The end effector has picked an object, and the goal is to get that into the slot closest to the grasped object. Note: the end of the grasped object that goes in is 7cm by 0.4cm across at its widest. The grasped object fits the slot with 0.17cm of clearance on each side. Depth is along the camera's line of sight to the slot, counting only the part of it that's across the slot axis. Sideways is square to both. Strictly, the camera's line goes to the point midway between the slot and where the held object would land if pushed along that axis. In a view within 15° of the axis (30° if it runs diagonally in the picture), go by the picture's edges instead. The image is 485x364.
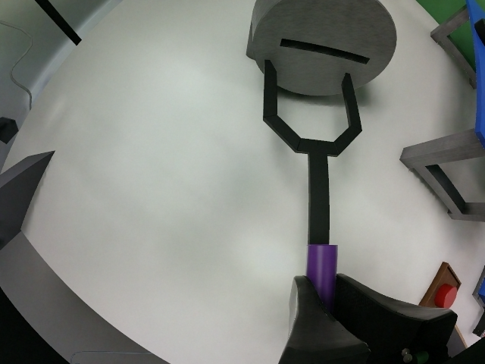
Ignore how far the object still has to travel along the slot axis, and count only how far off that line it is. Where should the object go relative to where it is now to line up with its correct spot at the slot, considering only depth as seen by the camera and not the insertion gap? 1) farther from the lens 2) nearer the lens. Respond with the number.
2
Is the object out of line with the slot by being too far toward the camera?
No
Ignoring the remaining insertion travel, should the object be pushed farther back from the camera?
No.
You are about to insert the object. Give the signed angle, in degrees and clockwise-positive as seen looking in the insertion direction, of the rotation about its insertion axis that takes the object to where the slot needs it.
+3.1°
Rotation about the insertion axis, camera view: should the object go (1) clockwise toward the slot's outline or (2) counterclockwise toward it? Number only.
1
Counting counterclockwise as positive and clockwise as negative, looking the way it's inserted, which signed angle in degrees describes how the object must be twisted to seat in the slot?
-3.1°
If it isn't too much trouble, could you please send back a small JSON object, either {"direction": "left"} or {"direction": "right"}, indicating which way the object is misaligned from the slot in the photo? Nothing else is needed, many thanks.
{"direction": "left"}
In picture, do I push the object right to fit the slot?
Yes
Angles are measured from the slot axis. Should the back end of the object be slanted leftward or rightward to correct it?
It should be slanted rightward.
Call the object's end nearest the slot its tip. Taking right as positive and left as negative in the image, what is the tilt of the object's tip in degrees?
3.5°
